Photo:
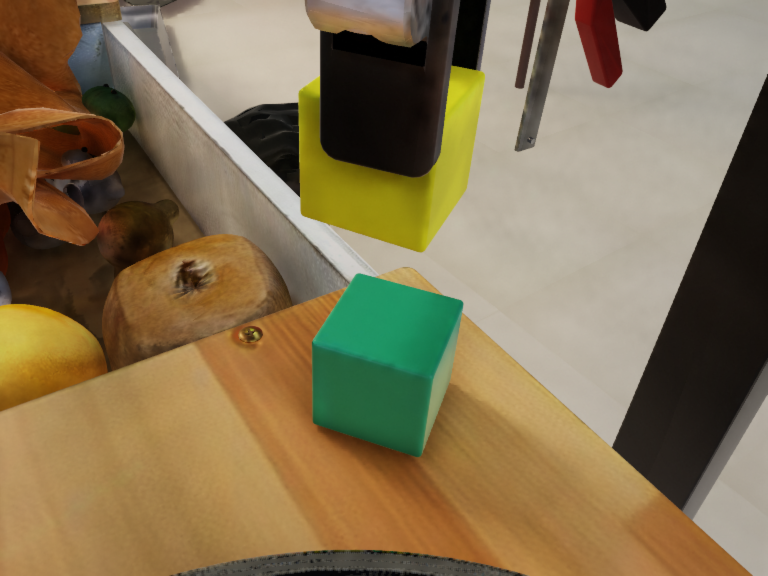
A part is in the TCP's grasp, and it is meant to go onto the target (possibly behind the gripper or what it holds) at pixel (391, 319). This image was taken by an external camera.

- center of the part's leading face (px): (386, 203)
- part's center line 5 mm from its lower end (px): (388, 184)
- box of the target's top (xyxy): [310, 270, 464, 377]
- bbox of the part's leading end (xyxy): [298, 159, 467, 256]
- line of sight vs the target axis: 49°
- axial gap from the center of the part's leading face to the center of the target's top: 25.6 mm
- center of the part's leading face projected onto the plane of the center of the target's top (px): (380, 290)
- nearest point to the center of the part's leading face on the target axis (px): (399, 230)

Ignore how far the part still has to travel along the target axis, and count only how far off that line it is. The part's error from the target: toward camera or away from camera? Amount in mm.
Away from camera, 10.5 mm.

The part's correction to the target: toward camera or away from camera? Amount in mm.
Toward camera, 10.5 mm.

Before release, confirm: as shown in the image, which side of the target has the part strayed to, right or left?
Left

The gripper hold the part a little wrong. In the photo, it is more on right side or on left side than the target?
Left side

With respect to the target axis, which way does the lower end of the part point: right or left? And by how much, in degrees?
0°

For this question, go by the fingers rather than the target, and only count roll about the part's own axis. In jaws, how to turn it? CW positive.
-5°

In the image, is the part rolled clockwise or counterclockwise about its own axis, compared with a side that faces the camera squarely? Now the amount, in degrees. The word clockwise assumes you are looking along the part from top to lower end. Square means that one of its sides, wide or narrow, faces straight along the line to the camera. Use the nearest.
clockwise, 21°

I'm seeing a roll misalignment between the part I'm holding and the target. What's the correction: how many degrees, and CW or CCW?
4° CCW

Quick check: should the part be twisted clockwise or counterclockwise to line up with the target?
counterclockwise

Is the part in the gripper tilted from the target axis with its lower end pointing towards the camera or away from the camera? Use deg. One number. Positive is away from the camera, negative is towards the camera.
1
